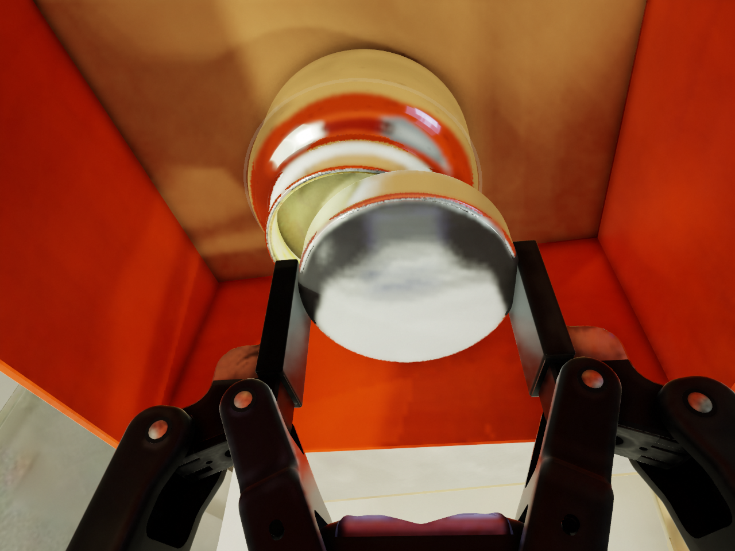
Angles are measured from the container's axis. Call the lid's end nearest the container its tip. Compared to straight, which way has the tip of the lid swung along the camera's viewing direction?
Away from the camera
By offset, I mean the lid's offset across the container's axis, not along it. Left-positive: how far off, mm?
-15.1 mm
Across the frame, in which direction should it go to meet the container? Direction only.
left
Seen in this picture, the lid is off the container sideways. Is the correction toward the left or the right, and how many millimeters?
Toward the left, 15.1 mm
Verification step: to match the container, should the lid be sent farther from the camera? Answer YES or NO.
NO
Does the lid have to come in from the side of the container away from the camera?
Yes
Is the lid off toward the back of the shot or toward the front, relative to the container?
Toward the back
